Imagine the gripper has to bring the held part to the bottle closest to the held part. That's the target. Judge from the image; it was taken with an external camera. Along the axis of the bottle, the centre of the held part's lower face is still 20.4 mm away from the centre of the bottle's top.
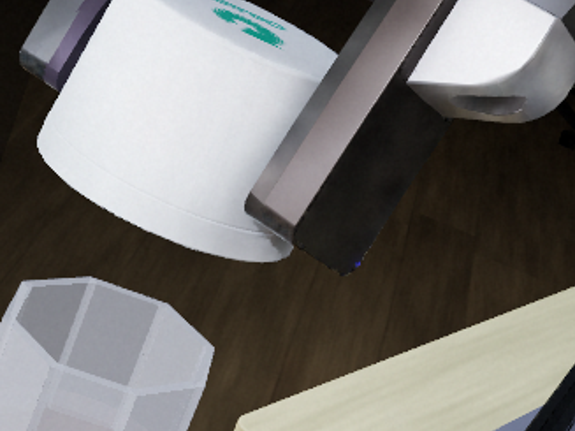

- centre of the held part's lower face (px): (167, 195)
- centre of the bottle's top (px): (112, 333)
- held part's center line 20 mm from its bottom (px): (236, 48)
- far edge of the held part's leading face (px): (179, 160)
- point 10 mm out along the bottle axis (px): (138, 265)
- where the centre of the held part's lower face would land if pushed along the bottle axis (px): (114, 334)
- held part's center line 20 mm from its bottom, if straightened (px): (223, 48)

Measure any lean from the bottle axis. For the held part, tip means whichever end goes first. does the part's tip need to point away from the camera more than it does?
yes

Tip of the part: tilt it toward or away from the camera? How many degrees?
Away, 6°

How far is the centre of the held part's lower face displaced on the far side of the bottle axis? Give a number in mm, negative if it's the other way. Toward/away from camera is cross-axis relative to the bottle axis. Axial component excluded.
-0.1

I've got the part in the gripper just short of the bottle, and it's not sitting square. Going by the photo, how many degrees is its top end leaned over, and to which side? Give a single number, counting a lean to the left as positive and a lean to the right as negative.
-4°

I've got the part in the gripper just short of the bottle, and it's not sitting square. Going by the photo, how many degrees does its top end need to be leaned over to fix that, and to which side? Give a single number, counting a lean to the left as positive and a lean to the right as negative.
4°

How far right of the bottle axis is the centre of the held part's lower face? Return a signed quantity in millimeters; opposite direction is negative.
0.3

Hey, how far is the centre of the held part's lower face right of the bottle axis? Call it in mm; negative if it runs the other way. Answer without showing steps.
0.3
